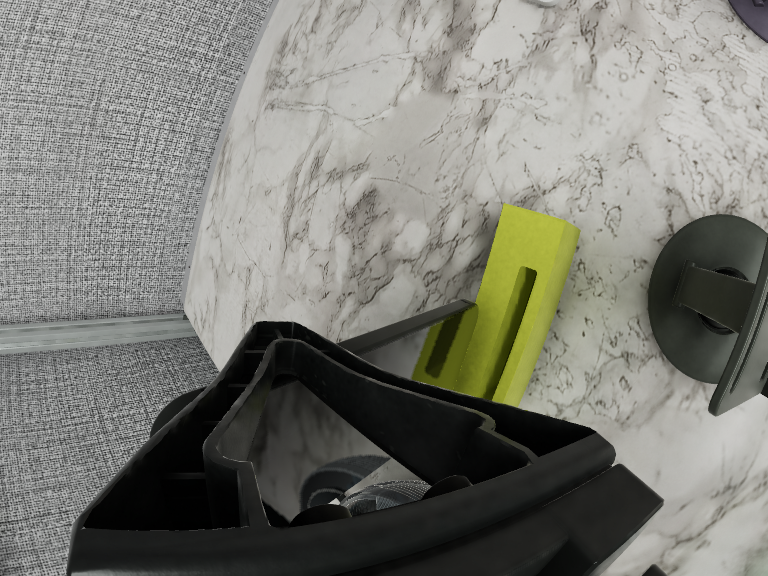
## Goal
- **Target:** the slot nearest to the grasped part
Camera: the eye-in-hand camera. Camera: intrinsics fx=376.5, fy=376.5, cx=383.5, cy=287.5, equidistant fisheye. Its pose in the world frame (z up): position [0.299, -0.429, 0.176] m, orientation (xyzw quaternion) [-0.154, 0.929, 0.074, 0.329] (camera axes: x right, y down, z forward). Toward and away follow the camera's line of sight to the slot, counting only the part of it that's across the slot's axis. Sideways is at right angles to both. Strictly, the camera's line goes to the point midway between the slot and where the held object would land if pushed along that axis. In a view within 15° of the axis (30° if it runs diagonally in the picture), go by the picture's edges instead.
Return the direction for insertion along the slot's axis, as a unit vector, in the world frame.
[0.00, 0.00, -1.00]
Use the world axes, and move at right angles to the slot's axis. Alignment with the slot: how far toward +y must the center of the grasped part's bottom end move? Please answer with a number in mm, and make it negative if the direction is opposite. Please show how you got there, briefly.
Move toward the bottom of the picture ≈ 0.0 mm, along [-0.71, 0.70, 0.00]
Move away from the viewer ≈ -27.0 mm, along [0.70, 0.71, 0.00]
y: 0.0 × 0.7 + -27.0 × 0.71 = -19.2 mm
Final answer: -19.2
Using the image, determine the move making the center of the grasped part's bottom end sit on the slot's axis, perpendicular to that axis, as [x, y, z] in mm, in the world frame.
[-19.0, -19.2, 0.0]
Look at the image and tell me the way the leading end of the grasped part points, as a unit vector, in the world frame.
[0.05, -0.09, -0.99]
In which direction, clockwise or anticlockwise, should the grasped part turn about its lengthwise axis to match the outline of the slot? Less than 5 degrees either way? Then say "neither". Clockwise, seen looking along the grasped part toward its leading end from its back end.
neither
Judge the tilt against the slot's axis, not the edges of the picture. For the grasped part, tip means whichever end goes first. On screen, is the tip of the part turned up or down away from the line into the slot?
up
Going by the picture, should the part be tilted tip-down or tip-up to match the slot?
tip-down
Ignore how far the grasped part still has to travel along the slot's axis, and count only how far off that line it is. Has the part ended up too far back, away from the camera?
Yes
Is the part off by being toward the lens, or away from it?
Away from the lens, 27.0 mm.
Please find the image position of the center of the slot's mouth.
(505, 340)
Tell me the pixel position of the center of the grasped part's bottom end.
(456, 361)
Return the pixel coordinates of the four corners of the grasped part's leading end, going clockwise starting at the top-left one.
(467, 305), (481, 311), (446, 409), (434, 402)
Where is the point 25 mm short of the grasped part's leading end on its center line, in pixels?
(431, 377)
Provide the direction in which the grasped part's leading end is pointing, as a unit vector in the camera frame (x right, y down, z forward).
[0.61, -0.14, 0.78]
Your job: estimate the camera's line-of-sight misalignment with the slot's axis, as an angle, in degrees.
23 degrees
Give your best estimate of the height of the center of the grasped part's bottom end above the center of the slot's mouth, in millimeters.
4.5 mm
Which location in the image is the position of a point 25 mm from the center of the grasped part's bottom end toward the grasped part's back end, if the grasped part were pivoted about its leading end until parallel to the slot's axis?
(430, 371)
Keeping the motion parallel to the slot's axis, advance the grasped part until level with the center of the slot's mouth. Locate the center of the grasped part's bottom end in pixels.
(460, 359)
